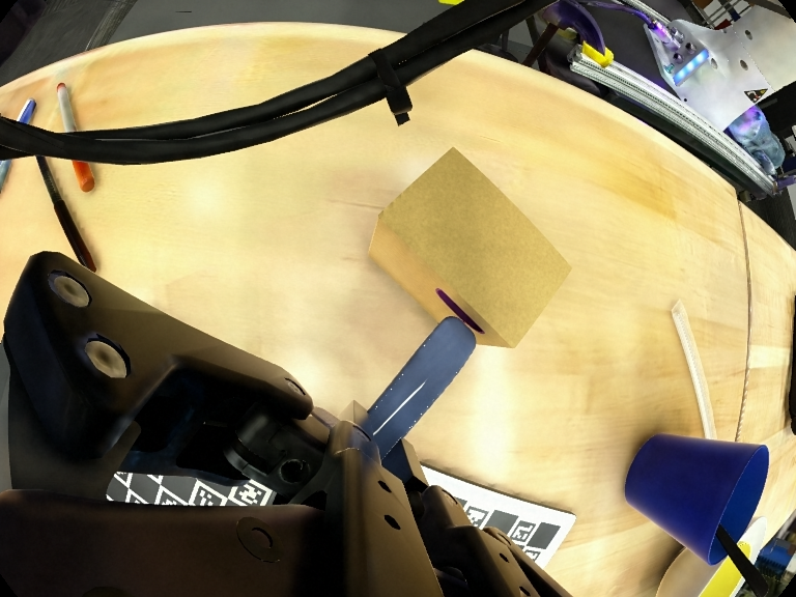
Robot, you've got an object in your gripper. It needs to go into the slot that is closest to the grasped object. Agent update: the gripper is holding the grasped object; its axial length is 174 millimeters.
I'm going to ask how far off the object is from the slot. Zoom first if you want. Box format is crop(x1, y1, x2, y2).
crop(330, 250, 550, 470)
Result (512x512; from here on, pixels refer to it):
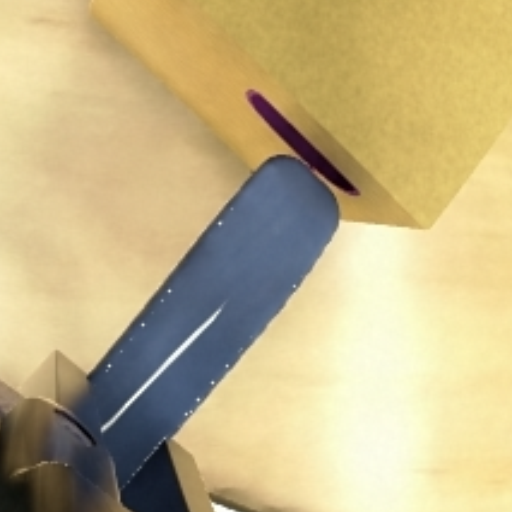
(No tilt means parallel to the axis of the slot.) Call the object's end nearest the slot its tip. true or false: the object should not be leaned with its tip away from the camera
true
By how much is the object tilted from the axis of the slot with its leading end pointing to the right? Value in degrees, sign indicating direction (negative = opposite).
-3
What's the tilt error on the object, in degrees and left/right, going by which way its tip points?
3° left
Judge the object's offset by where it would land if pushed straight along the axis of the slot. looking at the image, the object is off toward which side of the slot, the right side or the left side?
the right side
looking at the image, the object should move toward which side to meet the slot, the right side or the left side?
the left side
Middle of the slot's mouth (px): (299, 144)
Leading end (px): (315, 174)
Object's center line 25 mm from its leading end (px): (226, 288)
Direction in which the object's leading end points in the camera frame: [0.63, -0.70, 0.33]
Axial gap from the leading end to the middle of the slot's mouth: 2.3 mm
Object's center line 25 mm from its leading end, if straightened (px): (218, 286)
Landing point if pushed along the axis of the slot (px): (323, 164)
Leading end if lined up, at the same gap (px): (290, 154)
